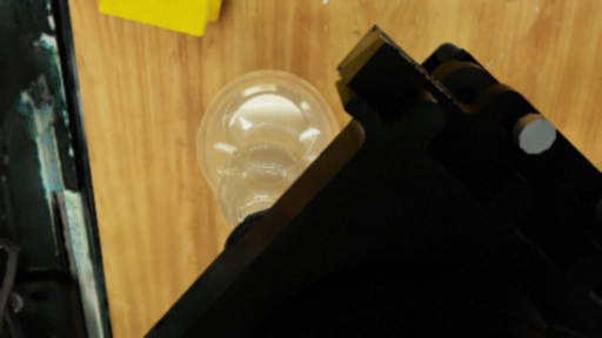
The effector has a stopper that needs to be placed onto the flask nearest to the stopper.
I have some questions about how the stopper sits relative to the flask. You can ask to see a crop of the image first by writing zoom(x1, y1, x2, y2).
zoom(180, 110, 320, 250)
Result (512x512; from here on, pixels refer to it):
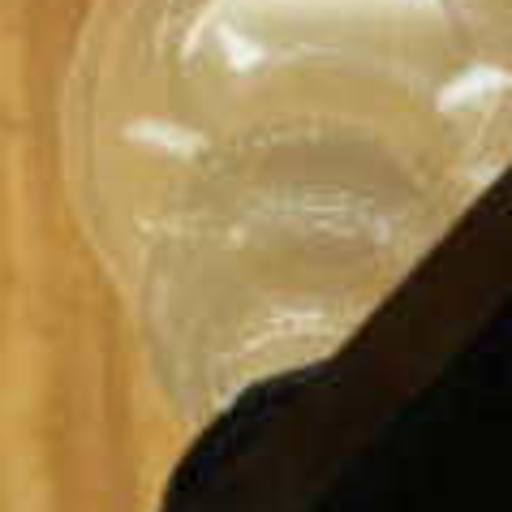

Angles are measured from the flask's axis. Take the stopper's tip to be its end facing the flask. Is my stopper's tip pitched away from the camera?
No.

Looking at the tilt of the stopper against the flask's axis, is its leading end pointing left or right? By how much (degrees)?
right, 1 deg

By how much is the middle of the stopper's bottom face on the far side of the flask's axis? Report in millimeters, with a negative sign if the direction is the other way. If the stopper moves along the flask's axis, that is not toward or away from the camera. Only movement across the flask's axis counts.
-0.7
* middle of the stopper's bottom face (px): x=311, y=269
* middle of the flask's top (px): x=333, y=214
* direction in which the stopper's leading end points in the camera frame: [-0.06, -0.44, 0.90]
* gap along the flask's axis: 20.9 mm
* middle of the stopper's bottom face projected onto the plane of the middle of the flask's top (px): x=310, y=209
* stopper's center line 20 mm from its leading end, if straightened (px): x=312, y=337
